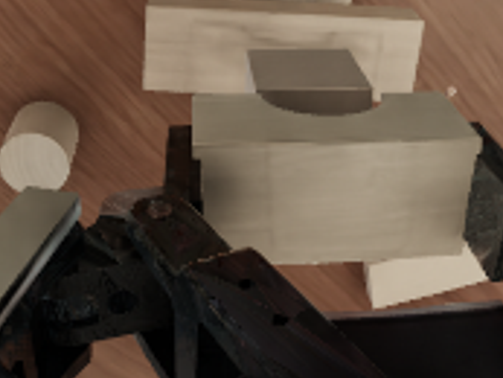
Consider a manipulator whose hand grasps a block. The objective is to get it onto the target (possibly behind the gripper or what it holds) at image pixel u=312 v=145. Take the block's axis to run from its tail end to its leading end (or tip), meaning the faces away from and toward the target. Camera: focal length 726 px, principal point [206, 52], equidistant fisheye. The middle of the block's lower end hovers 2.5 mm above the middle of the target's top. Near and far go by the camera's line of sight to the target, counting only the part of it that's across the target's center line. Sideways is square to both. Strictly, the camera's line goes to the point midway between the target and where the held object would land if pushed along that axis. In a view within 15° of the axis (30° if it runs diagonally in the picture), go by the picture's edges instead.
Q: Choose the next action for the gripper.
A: Tilt the block's tail end 3.2° farther from the camera, pivoting on its leading end. Move the block 0.8 mm left. Then slide it straight on.
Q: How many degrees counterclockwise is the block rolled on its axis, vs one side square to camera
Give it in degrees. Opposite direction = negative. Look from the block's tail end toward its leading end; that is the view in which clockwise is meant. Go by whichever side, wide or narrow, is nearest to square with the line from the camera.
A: -22.6
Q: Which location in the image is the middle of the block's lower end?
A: [317, 148]
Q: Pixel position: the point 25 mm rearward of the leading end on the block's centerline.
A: [335, 196]
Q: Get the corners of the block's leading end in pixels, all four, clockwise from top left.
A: [191, 93], [441, 90], [428, 195], [192, 202]
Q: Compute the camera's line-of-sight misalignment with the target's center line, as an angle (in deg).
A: 29.5°
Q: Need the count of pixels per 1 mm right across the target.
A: 4.0
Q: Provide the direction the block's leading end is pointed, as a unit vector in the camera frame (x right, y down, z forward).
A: [-0.02, -0.29, 0.96]
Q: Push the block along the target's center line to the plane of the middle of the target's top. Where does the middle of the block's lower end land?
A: [315, 143]
